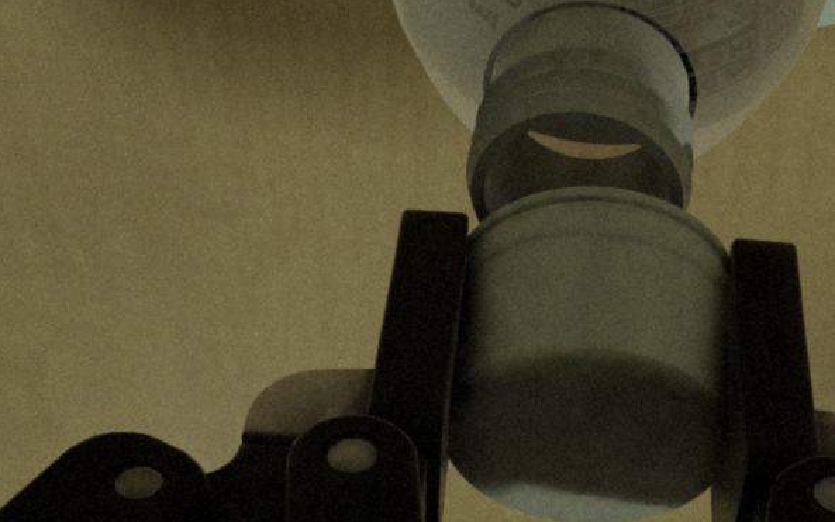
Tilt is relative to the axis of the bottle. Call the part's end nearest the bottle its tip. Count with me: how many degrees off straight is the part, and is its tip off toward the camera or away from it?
5.8 degrees, toward the camera.

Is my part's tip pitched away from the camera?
No.

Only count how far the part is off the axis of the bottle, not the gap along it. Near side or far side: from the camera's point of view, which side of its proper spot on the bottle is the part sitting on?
Far side

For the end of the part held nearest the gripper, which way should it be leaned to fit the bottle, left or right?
left

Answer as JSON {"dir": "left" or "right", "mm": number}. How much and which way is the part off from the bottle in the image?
{"dir": "right", "mm": 3.2}
